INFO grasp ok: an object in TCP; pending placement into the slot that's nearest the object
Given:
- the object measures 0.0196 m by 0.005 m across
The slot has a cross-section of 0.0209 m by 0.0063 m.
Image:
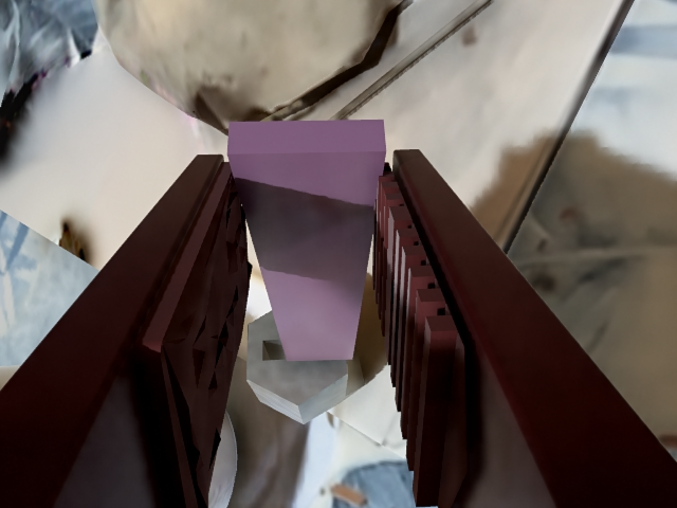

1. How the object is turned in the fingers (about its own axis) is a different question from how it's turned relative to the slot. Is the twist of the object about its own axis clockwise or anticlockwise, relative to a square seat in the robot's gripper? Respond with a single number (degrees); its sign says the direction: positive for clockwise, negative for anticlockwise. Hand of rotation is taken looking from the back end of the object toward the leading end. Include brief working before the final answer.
Across its leading end, its midline runs from (286, 353) to (352, 351)
Square in the fingers, that would run from (286, 353) to (352, 350)
So it's rolled about 1° clockwise
Answer: +1

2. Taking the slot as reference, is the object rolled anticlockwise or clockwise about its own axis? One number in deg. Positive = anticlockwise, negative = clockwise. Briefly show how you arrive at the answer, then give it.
Across its leading end, its midline runs from (286, 353) to (352, 351)
Matched to the slot, that would run from (286, 353) to (352, 350)
So it's rolled about 1° clockwise
Answer: -1

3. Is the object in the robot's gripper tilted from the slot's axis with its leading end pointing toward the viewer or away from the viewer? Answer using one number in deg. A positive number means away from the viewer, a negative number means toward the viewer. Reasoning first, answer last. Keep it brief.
If it were straight, the object would be seen about 16° from end-on
It's seen about 15° from end-on
Its back end leans 16 - 15 = 1° toward the viewer, so its leading end points away from the viewer
Answer: +1

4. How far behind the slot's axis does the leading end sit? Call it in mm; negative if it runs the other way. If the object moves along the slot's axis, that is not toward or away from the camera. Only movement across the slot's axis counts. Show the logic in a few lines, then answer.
Leading end at (319, 352), slot at (296, 348)
Gap along the axis ≈ 3.0 mm
Pushed straight in, it lands at (319, 354)
Its miss has a component of 9.5 px toward the viewer
Scale that way ≈ 3.2 px/mm
Offset = 9.5 / 3.2 = 3.0 mm
Answer: -3.0

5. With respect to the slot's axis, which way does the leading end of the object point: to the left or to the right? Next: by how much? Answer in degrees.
0°
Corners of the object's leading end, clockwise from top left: (286, 344), (351, 343), (352, 359), (286, 361)
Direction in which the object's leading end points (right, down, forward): [-0.02, 0.43, 0.90]
